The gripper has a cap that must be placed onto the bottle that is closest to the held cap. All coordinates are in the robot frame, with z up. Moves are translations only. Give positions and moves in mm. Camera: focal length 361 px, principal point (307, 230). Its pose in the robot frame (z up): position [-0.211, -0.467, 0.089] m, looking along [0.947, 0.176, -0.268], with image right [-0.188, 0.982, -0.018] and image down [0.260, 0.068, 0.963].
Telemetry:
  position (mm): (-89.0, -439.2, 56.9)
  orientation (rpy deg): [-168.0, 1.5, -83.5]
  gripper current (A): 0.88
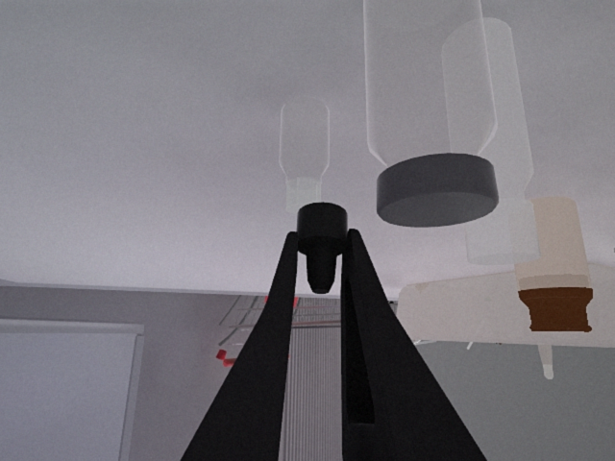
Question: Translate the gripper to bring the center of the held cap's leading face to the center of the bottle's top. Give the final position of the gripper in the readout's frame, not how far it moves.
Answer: (-82.9, -445.2, 53.3)
